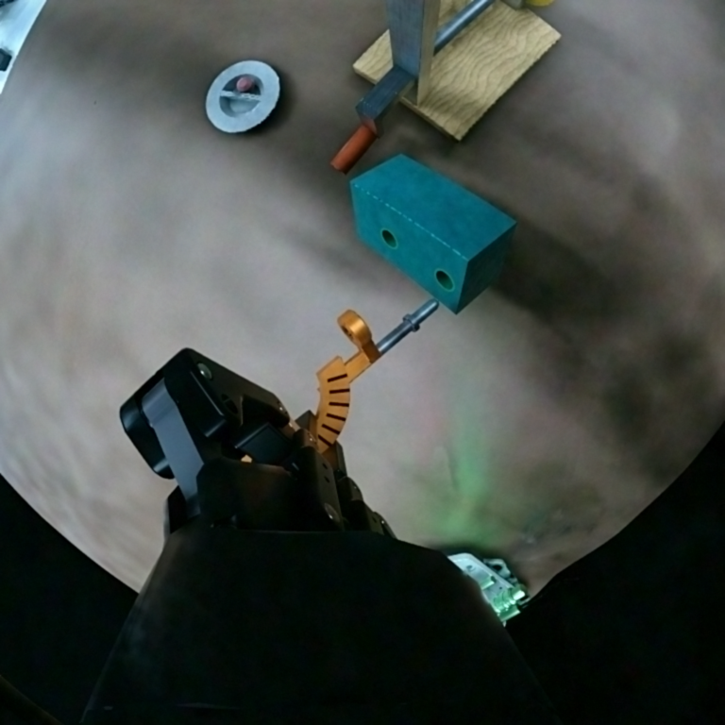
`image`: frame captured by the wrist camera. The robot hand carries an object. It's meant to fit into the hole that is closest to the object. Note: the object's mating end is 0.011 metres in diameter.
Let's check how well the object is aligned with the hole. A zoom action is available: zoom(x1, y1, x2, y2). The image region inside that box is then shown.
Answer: zoom(370, 250, 480, 360)
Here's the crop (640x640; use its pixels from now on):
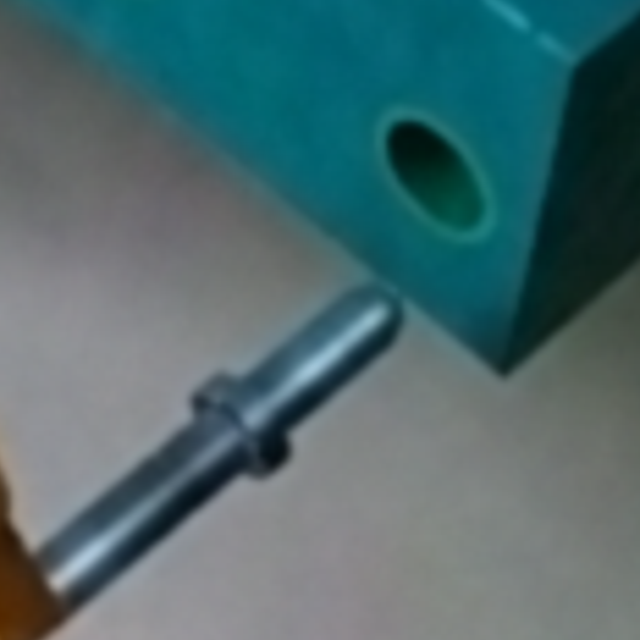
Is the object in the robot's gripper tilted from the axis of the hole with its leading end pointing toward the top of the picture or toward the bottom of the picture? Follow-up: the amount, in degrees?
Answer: 0°
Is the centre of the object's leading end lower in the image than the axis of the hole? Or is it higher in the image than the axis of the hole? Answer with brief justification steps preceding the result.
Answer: Leading end at (388, 302), hole at (434, 175)
Gap along the axis ≈ 12.0 mm
Pushed straight in, it lands at (468, 235)
Its miss has a component of 67.7 px toward the bottom of the picture
Scale that way ≈ 10.02 px/mm
Offset = 67.7 / 10.02 = 6.8 mm
Answer: lower
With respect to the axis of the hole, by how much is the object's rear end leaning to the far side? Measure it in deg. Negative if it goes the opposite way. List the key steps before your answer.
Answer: Leading end at (388, 302)
30 mm back along its center line: (165, 489)
If it were straight, that would be at (169, 484)
The difference has a component of 6.6 px to the far side
At about 3.59 px/mm, that's 6.6 / 3.59 = 1.8 mm
Its rear end leans asin(1.8 / 30) = 3° that way, so its leading end points to the near side
Answer: 3
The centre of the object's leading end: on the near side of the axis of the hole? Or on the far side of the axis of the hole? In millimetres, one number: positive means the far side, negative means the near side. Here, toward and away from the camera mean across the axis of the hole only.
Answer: 2.3
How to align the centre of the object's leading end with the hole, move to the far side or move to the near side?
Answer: near side
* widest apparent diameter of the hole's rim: 132 px
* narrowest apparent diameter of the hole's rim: 66 px
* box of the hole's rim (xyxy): [386, 119, 484, 230]
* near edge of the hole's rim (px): (460, 153)
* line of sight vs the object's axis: 66°
